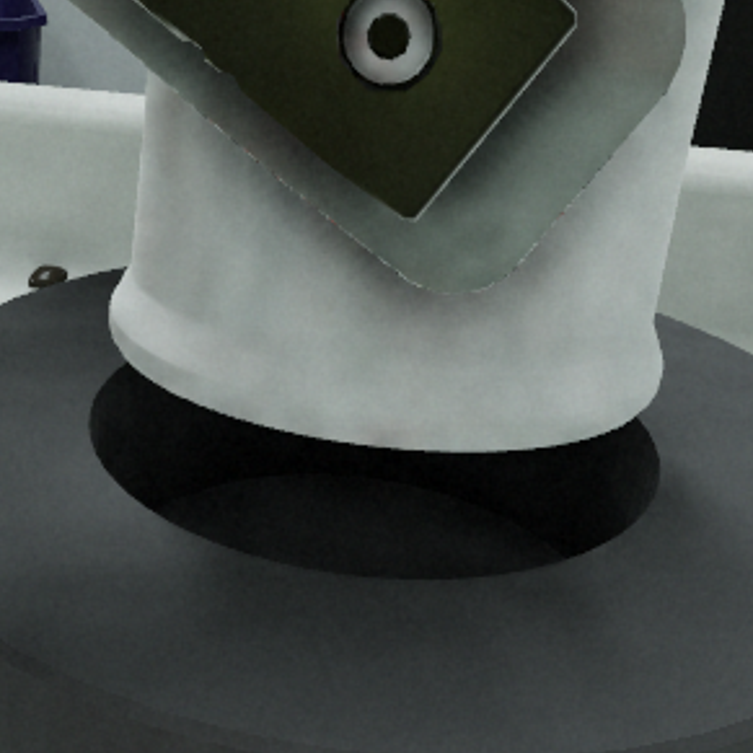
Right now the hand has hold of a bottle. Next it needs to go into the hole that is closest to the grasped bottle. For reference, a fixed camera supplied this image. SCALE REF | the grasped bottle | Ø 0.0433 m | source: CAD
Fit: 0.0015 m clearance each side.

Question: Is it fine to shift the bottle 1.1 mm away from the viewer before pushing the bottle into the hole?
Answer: Not yet. That move goes the wrong way. Swing the bottle's top 6° toward the viewer, pivoting on its leading end. Move the bottle 1.1 mm toward the viewer. Then push it straight in.
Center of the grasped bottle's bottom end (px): (376, 348)
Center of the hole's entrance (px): (367, 423)
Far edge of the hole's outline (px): (380, 317)
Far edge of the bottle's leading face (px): (384, 278)
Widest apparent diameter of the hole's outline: 572 px
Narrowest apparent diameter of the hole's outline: 258 px
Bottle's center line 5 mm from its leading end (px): (384, 287)
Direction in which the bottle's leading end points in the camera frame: [-0.06, 0.89, 0.46]
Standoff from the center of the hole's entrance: 6.3 mm
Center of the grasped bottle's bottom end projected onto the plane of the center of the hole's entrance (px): (367, 417)
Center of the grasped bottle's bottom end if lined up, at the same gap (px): (376, 353)
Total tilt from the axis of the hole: 6°
